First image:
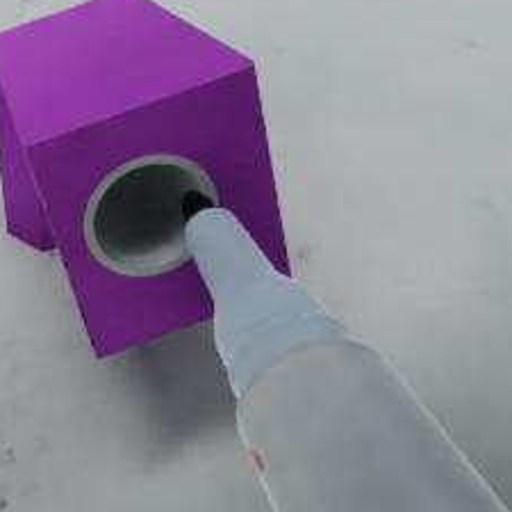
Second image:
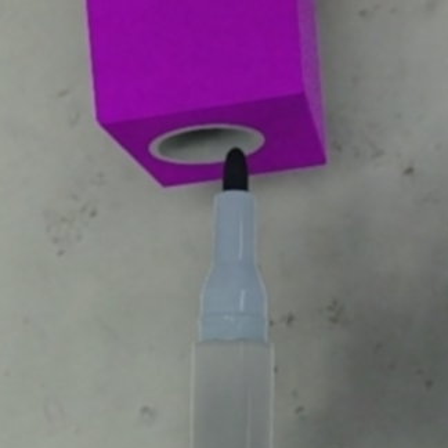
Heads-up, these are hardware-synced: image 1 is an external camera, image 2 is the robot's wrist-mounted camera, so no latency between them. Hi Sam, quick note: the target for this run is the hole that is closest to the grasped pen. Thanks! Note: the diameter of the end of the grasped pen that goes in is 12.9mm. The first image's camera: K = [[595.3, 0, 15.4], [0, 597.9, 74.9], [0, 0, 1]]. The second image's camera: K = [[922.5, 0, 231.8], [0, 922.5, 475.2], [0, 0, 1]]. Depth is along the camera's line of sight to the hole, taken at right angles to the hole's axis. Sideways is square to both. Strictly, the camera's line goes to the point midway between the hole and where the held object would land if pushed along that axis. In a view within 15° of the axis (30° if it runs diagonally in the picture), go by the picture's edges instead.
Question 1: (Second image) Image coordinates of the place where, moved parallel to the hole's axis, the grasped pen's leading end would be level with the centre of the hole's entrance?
[234, 135]

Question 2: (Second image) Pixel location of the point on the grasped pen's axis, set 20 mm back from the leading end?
[234, 274]

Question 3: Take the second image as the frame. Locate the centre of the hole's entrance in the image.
[206, 145]

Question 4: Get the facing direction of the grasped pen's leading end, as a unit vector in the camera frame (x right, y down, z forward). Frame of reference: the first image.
[-0.05, -0.34, 0.94]

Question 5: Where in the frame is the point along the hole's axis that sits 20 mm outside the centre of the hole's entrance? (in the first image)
[221, 324]

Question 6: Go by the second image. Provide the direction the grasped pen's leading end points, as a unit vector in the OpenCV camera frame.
[0.02, -1.00, -0.03]

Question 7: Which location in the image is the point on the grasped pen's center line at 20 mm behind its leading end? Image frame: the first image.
[255, 304]

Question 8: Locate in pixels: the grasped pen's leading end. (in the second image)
[235, 147]

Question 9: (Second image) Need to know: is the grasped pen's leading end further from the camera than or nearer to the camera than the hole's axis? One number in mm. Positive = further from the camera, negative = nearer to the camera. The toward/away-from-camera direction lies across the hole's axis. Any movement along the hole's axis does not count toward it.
-3.5

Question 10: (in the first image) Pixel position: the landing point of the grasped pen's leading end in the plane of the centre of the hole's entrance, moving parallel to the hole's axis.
[184, 188]

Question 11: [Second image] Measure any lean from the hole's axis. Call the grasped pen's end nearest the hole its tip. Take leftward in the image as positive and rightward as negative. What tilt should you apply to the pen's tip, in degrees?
6°

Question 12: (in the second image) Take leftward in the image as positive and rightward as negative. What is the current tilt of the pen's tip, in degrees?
-6°

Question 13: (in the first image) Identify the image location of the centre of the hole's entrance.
[151, 217]

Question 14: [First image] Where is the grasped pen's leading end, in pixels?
[190, 195]

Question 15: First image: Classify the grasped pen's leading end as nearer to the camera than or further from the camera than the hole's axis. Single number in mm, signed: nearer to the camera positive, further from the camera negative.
+0.9
